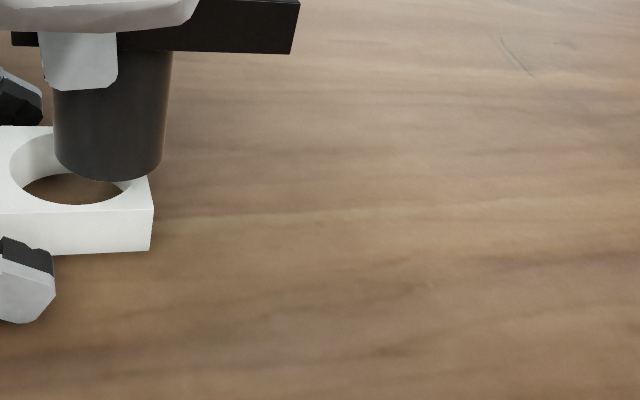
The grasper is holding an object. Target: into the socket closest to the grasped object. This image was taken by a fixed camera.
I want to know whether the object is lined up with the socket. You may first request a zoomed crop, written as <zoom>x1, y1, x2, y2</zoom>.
<zoom>0, 0, 340, 340</zoom>
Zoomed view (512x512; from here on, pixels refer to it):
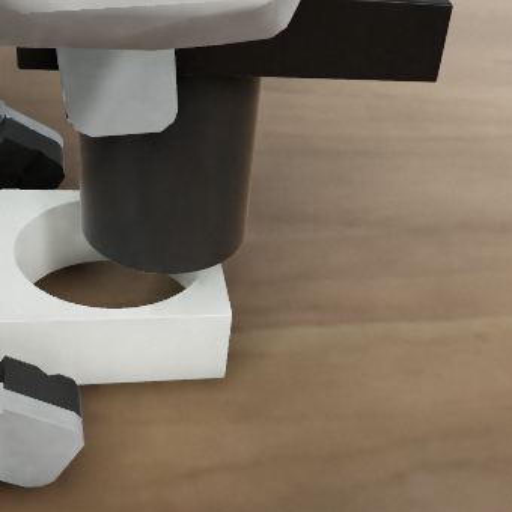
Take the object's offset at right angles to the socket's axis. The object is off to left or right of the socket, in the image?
Right
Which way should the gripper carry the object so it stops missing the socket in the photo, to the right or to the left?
It should carry it to the left.
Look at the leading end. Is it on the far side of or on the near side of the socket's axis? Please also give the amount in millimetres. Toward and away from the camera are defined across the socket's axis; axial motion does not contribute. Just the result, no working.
far side, 0.3 mm
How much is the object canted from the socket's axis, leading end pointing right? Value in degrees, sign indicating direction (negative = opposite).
1
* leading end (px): (165, 225)
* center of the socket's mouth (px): (112, 249)
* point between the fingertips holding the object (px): (107, 39)
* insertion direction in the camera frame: [-0.24, 0.76, 0.60]
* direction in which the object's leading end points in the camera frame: [-0.22, 0.76, 0.61]
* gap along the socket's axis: 7.6 mm
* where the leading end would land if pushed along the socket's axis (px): (163, 252)
